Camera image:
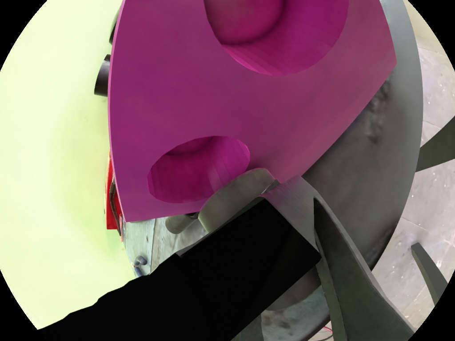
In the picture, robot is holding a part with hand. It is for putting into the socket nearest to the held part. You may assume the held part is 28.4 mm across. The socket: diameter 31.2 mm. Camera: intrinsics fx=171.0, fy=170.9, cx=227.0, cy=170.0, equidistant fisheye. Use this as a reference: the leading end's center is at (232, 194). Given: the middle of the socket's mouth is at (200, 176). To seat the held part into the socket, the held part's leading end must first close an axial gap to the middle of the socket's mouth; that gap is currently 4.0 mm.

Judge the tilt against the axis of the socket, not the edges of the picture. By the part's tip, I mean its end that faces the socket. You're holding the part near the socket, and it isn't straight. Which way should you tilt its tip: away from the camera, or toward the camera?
away

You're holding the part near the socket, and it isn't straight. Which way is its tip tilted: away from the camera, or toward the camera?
toward

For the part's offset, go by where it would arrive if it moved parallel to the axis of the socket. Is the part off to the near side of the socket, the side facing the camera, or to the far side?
far

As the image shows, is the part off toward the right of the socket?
Yes

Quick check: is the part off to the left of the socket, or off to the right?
It's off to the right.

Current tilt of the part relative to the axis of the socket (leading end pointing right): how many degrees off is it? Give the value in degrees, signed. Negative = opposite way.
-11

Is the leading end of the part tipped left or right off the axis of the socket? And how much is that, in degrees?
left, 11 degrees

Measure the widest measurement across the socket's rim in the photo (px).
108 px

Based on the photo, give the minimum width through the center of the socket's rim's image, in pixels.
59 px

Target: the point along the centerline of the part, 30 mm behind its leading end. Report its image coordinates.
(285, 264)

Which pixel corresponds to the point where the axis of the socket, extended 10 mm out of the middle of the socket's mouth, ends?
(212, 207)

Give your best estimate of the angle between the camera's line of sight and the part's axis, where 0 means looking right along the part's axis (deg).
76 degrees

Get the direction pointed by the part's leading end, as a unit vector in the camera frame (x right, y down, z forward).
[-0.56, -0.74, 0.37]

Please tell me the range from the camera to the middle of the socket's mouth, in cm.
5.0 cm

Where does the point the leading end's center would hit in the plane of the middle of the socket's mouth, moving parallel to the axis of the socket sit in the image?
(228, 184)
